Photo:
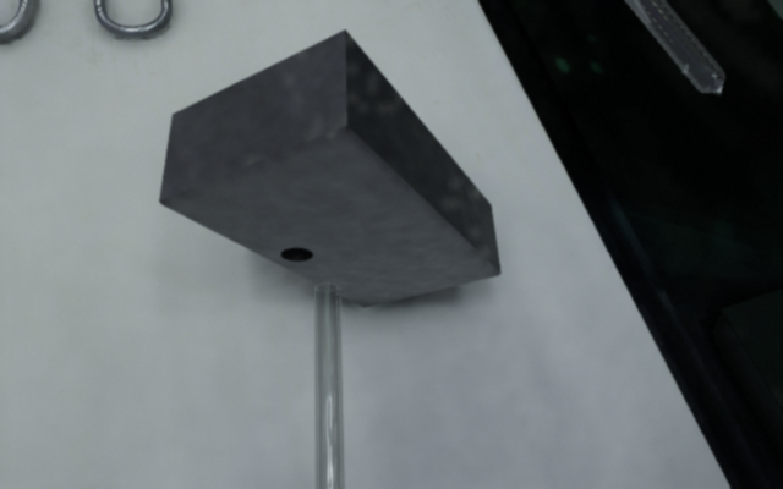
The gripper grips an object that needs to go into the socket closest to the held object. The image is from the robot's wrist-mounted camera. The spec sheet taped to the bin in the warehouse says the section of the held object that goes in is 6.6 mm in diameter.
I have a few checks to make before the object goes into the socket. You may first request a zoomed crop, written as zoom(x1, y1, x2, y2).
zoom(220, 220, 420, 420)
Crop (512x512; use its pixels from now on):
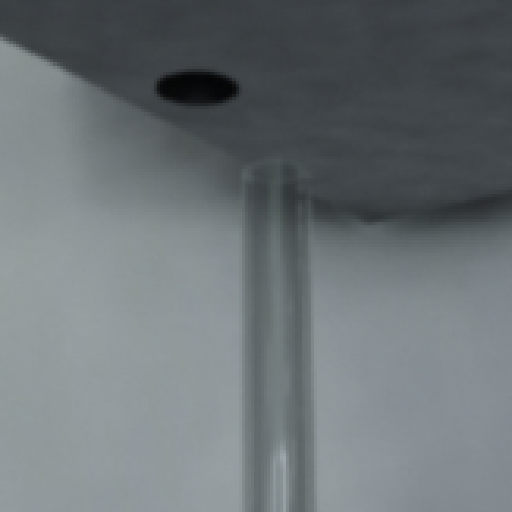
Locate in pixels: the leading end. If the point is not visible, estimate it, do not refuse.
(275, 171)
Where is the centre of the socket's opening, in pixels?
(197, 88)
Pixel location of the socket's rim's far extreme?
(198, 105)
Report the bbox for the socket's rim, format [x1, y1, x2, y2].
[155, 71, 238, 105]
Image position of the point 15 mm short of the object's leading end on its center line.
(276, 318)
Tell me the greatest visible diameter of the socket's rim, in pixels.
83 px
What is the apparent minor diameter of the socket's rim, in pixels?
34 px
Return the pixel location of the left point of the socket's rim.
(155, 88)
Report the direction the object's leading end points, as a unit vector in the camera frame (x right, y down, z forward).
[-0.06, -0.90, 0.43]
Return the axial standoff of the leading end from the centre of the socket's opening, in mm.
7.8 mm
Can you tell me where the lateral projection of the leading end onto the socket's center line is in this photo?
(195, 161)
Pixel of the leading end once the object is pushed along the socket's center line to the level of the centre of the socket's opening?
(275, 100)
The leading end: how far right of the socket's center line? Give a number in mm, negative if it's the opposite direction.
+7.8
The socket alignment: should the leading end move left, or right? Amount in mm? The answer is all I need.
left, 7.8 mm
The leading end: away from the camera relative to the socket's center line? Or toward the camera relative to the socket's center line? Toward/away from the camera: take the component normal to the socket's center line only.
away
